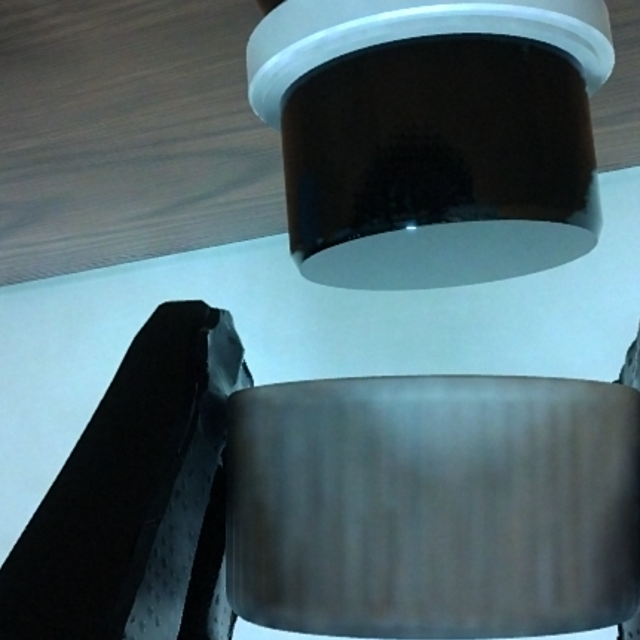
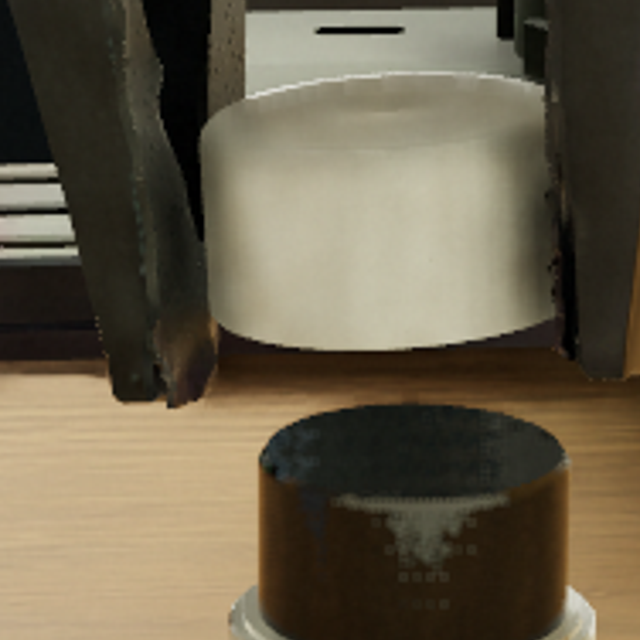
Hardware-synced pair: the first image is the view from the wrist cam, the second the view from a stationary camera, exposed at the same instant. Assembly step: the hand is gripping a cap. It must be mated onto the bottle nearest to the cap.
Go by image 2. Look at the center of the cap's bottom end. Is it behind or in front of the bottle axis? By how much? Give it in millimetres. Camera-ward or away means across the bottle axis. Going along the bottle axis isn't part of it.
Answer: behind, 4.7 mm

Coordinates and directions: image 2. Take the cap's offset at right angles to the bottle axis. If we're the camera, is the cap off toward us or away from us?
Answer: away from us

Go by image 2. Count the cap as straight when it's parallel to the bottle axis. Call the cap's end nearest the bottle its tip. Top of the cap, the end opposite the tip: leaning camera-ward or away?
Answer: Away

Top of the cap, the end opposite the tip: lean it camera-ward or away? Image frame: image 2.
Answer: Camera-ward

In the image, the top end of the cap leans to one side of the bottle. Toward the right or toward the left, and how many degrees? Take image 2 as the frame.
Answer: Toward the left, 4°

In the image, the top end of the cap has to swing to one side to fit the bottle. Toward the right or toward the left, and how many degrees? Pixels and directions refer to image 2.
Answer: Toward the right, 4°
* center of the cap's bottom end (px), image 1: (432, 397)
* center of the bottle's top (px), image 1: (447, 260)
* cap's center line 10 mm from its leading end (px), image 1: (434, 534)
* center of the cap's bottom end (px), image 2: (398, 298)
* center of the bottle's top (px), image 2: (414, 449)
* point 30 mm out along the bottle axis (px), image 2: (419, 85)
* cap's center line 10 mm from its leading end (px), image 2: (390, 177)
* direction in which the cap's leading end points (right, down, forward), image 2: [0.05, 0.95, 0.31]
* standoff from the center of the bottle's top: 11.2 mm
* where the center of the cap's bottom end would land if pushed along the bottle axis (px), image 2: (397, 430)
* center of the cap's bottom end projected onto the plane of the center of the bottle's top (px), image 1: (418, 250)

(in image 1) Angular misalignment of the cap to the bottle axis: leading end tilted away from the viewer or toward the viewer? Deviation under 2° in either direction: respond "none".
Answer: none
